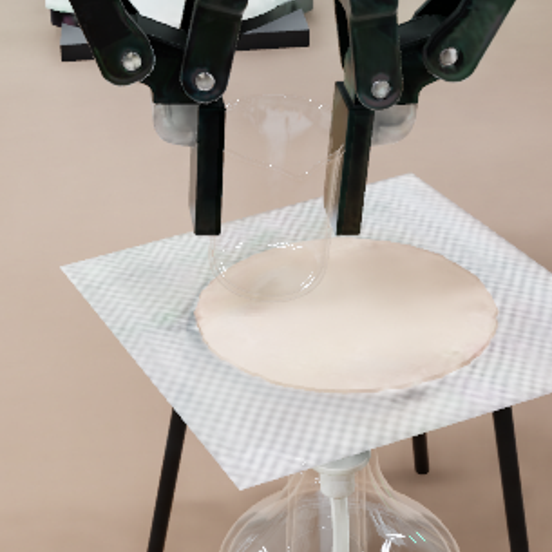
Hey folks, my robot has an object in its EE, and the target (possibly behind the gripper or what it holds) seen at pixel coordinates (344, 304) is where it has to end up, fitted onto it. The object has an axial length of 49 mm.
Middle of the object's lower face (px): (266, 274)
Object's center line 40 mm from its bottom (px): (277, 157)
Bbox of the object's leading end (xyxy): [214, 245, 318, 306]
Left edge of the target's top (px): (196, 304)
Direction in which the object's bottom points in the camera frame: [-0.02, 0.79, 0.62]
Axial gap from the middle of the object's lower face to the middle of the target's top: 4.2 mm
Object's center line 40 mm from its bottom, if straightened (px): (264, 148)
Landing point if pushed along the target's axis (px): (266, 287)
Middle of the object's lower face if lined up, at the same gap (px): (345, 291)

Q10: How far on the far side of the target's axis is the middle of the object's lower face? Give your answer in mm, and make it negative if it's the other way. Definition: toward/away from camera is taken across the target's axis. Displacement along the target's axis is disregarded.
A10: 9.7

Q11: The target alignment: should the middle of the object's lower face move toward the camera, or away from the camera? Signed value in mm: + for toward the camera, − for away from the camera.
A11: 9.7

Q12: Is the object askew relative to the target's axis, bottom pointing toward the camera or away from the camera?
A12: Away

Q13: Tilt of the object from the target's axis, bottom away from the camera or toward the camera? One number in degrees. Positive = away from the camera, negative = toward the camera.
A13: 7

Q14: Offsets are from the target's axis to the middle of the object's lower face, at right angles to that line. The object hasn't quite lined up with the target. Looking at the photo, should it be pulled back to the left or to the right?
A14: It should be pulled back to the right.

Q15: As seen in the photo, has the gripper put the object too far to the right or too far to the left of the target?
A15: It has put it too far to the left.
